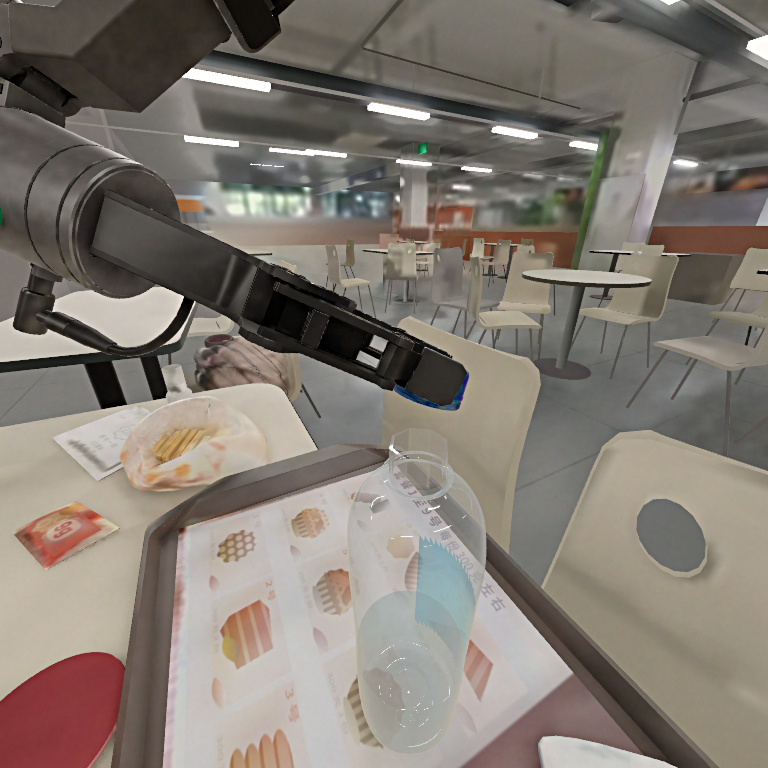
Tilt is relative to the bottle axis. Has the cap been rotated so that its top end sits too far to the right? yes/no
yes
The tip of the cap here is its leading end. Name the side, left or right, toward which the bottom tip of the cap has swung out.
left
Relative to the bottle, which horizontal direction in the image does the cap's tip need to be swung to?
Right
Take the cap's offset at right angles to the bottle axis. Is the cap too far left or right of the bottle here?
right
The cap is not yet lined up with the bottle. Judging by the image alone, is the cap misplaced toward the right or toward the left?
Toward the right
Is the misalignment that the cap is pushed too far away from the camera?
Yes
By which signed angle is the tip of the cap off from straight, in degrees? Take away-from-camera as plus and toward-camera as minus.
-14°
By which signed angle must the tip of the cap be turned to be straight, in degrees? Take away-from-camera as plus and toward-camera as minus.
+14°
